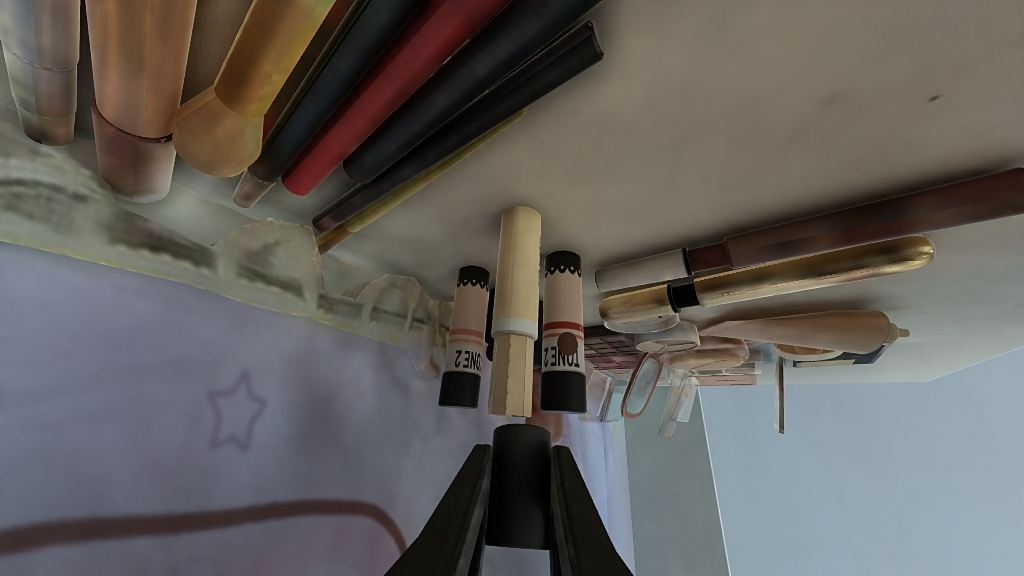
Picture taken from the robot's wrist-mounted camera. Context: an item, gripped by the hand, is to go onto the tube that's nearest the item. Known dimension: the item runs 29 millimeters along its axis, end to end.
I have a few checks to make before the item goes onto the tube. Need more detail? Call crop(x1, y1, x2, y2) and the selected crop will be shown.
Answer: crop(430, 366, 640, 576)
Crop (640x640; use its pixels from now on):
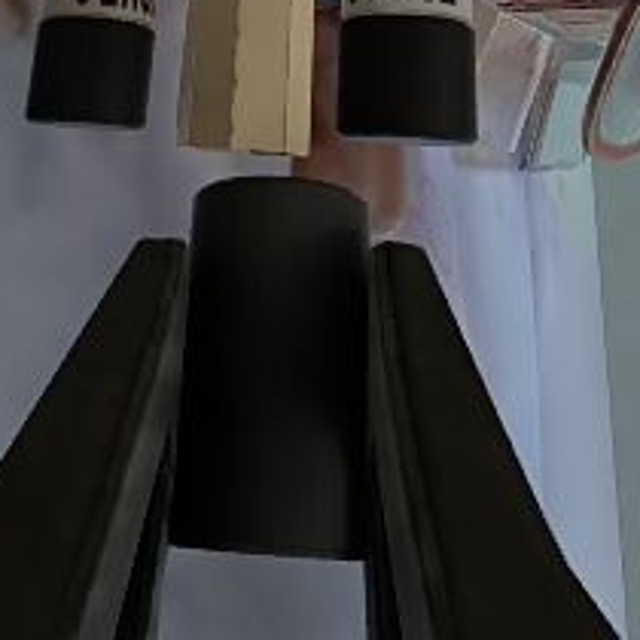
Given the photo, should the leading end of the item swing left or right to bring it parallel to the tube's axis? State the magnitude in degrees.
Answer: 0°
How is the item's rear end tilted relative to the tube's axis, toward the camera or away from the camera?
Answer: Toward
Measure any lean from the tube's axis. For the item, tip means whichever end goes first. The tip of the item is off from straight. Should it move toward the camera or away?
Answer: toward
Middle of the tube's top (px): [242, 151]
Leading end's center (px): [281, 199]
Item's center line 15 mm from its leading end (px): [275, 365]
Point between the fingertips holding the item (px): [277, 281]
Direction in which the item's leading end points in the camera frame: [0.06, -0.78, 0.62]
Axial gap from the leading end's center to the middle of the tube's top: 0.0044 m
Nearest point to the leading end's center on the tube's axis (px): [240, 196]
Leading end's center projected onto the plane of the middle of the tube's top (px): [283, 154]
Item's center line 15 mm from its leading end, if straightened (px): [274, 364]
